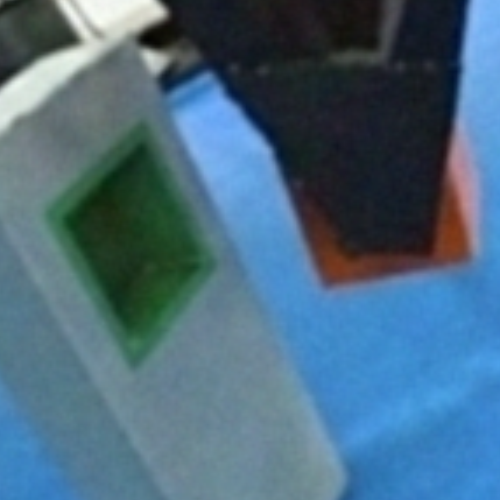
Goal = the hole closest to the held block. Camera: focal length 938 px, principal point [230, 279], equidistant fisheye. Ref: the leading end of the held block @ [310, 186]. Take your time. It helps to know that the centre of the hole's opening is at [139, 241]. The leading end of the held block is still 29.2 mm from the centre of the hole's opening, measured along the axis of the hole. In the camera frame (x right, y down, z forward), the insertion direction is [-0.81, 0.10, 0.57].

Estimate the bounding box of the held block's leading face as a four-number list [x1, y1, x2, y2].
[268, 88, 343, 293]

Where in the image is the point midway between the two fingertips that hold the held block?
[387, 177]

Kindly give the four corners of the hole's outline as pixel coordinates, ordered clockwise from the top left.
[61, 218], [143, 139], [204, 260], [134, 349]

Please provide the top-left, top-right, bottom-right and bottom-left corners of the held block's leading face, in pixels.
[298, 88], [343, 215], [321, 293], [268, 150]

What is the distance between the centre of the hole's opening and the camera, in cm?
16.0 cm

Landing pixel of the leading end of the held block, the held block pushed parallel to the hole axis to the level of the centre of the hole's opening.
[169, 212]

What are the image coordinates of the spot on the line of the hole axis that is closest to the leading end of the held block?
[283, 217]

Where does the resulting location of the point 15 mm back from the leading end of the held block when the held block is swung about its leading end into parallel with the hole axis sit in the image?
[393, 172]

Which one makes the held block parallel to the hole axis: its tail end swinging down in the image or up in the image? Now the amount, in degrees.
2.7° down

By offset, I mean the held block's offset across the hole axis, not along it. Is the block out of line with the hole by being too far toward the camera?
No

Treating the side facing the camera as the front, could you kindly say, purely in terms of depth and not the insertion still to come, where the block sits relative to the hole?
Behind it

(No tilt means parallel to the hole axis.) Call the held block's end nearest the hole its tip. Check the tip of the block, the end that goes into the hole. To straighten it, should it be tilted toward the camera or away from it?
Away from it

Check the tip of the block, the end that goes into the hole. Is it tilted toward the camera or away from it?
Toward the camera
